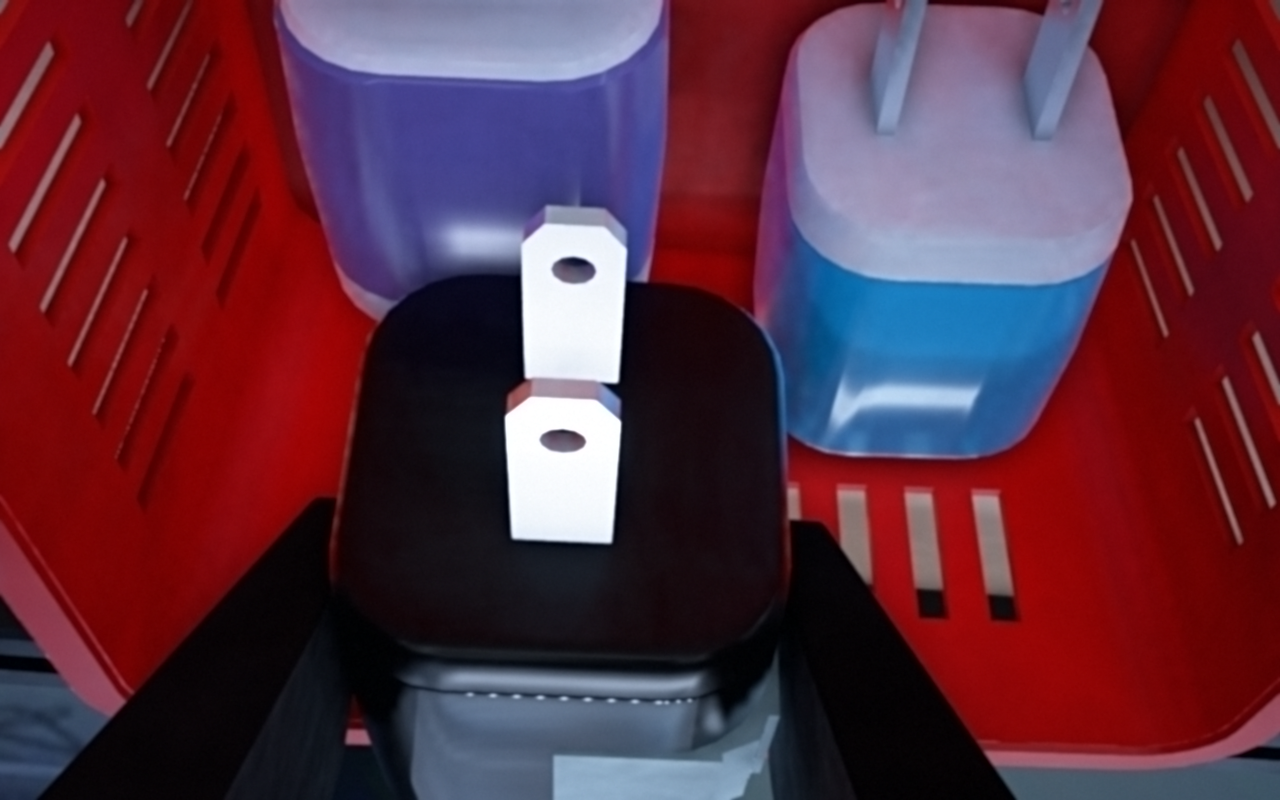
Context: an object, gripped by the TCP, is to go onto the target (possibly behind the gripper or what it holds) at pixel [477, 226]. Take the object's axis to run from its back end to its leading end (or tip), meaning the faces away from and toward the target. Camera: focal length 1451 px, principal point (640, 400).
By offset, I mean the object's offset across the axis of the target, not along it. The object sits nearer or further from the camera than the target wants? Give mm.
Further, 18.6 mm.
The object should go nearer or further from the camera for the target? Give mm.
Nearer, 18.6 mm.
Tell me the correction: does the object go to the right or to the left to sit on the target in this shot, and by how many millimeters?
To the left, 8.8 millimeters
